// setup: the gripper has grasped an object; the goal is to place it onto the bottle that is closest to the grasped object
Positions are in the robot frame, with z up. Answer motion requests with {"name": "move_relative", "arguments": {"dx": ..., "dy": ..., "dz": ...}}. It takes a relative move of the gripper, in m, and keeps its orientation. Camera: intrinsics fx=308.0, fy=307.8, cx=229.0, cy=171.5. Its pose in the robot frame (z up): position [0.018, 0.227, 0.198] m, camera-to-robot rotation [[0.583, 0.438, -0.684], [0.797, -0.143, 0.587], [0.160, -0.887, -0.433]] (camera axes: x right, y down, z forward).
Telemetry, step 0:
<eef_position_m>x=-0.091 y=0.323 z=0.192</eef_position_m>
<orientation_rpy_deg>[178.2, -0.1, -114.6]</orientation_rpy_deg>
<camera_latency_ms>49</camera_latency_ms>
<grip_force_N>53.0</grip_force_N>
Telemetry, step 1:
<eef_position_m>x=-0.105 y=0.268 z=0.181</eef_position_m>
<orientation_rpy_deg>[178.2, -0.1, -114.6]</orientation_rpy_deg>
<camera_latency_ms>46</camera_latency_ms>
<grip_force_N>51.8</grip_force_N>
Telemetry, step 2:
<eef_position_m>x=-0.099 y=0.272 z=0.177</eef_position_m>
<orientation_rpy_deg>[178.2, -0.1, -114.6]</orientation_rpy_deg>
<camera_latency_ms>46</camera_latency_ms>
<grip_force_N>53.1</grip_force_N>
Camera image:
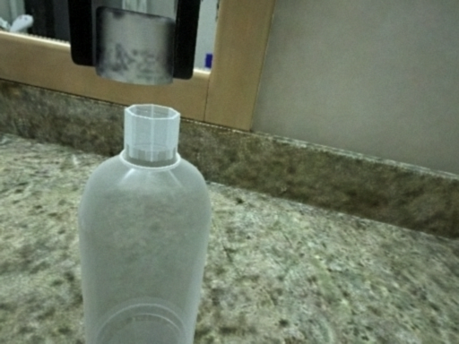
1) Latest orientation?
[178.2, -0.1, -114.6]
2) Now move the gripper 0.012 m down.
{"name": "move_relative", "arguments": {"dx": 0.000, "dy": 0.000, "dz": -0.012}}
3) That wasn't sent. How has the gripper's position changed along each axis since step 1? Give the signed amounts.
x=0.006 y=0.004 z=-0.004
